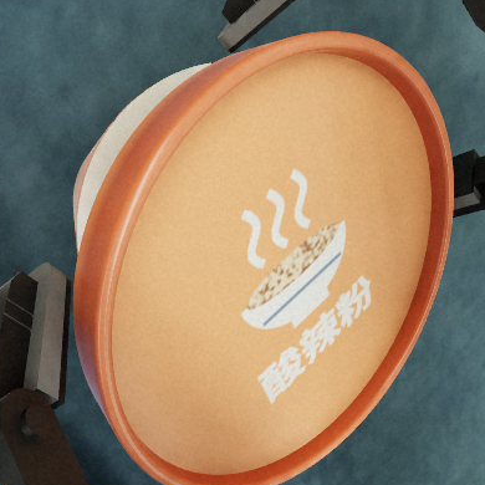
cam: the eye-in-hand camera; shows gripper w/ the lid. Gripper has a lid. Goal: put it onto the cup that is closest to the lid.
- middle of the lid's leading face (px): (269, 273)
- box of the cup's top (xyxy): [77, 60, 363, 373]
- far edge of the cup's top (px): (351, 273)
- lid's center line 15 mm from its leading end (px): (312, 291)
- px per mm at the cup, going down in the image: 2.9

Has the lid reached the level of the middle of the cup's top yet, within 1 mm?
no
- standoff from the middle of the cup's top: 32.0 mm
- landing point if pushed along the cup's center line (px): (221, 251)
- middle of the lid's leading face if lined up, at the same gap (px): (285, 244)

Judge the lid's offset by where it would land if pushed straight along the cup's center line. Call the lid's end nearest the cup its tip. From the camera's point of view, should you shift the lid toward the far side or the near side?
The far side

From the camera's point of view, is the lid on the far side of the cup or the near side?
The near side

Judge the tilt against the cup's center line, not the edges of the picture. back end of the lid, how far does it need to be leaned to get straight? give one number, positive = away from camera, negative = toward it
-14°

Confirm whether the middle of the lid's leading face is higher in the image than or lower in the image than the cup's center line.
lower

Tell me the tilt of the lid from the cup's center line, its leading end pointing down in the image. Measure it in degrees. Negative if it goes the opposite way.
0
